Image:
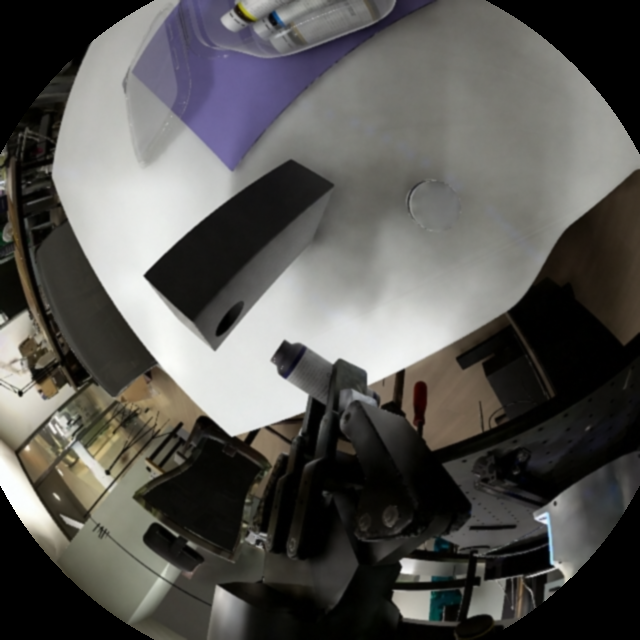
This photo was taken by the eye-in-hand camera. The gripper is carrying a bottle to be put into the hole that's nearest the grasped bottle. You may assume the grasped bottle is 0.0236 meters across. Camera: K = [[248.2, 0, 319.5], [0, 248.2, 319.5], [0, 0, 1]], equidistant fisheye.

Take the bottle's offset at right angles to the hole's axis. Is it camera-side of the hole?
No.
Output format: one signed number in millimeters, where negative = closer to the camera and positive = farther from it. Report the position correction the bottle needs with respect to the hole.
-14
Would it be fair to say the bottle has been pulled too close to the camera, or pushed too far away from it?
pushed
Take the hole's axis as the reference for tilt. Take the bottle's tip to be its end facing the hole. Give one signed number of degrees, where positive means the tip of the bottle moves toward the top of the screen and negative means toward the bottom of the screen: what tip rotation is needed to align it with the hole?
3
